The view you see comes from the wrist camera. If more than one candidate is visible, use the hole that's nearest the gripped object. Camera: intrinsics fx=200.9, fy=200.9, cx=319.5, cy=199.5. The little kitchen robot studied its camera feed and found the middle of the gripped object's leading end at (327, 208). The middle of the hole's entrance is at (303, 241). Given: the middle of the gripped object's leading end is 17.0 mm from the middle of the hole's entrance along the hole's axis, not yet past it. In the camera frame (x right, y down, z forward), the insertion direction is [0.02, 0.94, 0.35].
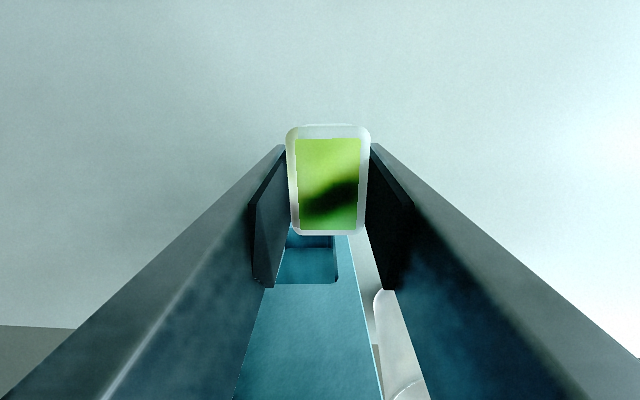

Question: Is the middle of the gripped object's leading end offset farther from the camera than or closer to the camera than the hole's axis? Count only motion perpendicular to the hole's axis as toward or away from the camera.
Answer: farther
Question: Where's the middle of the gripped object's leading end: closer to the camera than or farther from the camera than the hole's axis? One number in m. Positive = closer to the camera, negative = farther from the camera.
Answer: -0.005
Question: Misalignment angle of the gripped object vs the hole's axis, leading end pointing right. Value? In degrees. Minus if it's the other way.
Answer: 0
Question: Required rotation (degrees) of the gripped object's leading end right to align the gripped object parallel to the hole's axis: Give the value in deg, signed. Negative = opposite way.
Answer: 0
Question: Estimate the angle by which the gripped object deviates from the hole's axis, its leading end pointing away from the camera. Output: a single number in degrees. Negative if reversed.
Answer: 1
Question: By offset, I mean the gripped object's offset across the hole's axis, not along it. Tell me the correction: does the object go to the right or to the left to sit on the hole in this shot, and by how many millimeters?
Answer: To the left, 14 millimeters
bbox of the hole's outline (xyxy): [252, 216, 339, 284]
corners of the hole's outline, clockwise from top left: (282, 216), (332, 216), (339, 283), (252, 284)
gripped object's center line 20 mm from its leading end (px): (327, 173)
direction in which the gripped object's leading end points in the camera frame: [0.02, 0.93, 0.37]
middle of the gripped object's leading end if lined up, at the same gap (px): (301, 213)
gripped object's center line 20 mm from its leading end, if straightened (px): (326, 173)
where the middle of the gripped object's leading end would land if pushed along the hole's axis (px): (327, 235)
